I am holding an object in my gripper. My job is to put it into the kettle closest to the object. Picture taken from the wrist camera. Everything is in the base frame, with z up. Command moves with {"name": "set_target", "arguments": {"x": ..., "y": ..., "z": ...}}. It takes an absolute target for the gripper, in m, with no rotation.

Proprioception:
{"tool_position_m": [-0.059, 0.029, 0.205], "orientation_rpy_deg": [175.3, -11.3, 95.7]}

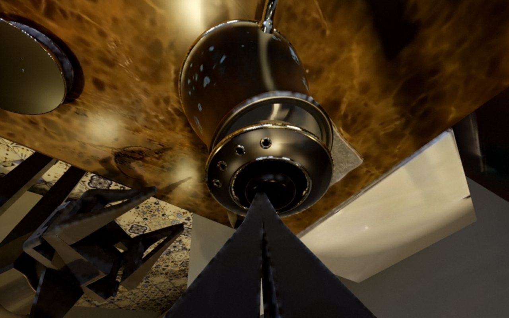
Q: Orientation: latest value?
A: [175.3, -11.3, 95.7]

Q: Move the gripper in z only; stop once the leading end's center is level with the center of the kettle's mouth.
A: {"name": "set_target", "arguments": {"x": -0.059, "y": 0.029, "z": 0.197}}

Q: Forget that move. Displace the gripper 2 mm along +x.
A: {"name": "set_target", "arguments": {"x": -0.057, "y": 0.029, "z": 0.205}}
